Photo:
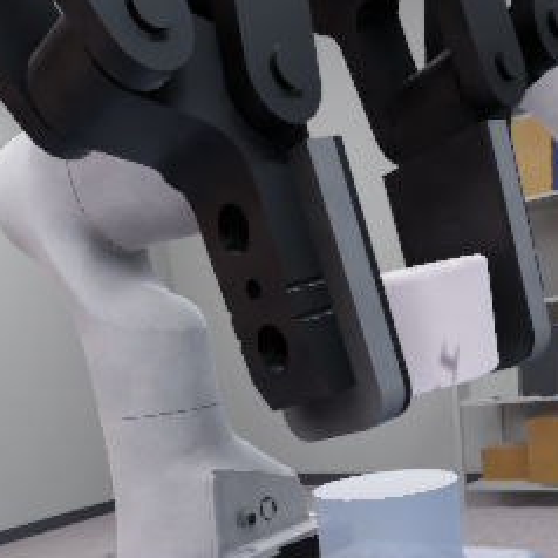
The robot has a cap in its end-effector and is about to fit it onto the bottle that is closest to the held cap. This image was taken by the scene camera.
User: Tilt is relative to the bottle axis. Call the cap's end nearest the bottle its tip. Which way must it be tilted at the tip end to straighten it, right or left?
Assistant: left
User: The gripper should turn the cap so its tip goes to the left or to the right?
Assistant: So the tip goes to the left.
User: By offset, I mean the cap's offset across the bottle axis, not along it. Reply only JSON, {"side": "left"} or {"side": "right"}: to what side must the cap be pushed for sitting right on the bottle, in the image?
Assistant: {"side": "left"}
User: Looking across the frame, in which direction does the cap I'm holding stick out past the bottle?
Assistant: To the right.
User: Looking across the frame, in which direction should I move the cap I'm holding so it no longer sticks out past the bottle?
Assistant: To the left.
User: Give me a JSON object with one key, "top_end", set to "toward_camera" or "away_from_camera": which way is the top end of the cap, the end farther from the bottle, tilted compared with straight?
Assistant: {"top_end": "toward_camera"}
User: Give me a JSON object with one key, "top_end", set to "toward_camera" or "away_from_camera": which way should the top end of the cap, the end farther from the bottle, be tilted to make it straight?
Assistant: {"top_end": "away_from_camera"}
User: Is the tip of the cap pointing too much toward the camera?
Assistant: No
